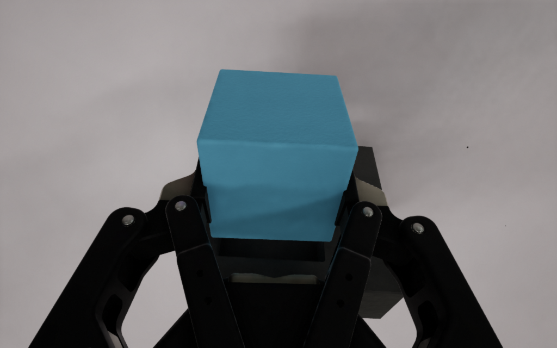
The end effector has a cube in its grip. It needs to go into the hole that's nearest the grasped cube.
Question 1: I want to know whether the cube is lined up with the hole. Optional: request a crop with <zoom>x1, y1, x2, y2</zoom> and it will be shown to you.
<zoom>180, 20, 490, 330</zoom>
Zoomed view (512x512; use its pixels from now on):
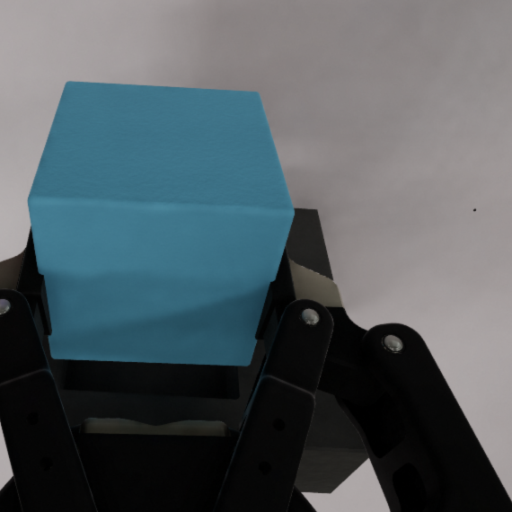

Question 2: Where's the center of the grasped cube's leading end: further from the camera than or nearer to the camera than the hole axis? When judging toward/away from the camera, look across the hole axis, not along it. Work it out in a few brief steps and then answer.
Leading end at (153, 290), hole at (151, 314)
Gap along the axis ≈ 20.4 mm
Pushed straight in, it lands at (150, 322)
Its miss has a component of 8.0 px nearer to the camera
Scale that way ≈ 2.25 px/mm
Offset = 8.0 / 2.25 = 3.6 mm
So: nearer

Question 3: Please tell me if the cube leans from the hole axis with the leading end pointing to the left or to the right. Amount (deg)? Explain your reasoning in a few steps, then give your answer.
Leading end at (153, 290)
50 mm back along its center line: (160, 167)
If it were straight, that would be at (161, 180)
The difference has a component of 1.7 px to the left
At about 3.66 px/mm, that's 1.7 / 3.66 = 0.5 mm
Its tail end leans asin(0.5 / 50) = 1° that way, so its leading end points to the right
So: right, 1°

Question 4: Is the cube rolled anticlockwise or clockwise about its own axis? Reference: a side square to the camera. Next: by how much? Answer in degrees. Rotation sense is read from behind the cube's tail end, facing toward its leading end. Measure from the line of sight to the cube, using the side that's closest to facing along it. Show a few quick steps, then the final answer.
Across its leading end, its midline runs from (65, 286) to (239, 294)
Square to the camera, that would run from (65, 284) to (240, 296)
So it's rolled about 2° anticlockwise
So: anticlockwise, 2°

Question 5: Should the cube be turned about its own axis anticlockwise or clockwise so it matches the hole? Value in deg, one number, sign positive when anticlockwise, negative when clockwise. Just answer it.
-1

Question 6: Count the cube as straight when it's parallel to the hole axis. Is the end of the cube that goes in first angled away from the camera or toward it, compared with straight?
toward

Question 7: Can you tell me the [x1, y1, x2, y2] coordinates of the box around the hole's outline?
[52, 245, 239, 399]

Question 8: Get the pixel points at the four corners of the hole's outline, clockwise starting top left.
(78, 245), (230, 255), (239, 399), (52, 388)

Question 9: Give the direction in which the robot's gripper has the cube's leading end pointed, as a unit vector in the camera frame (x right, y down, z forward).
[-0.06, 0.73, 0.68]

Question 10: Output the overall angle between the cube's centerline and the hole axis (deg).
7°
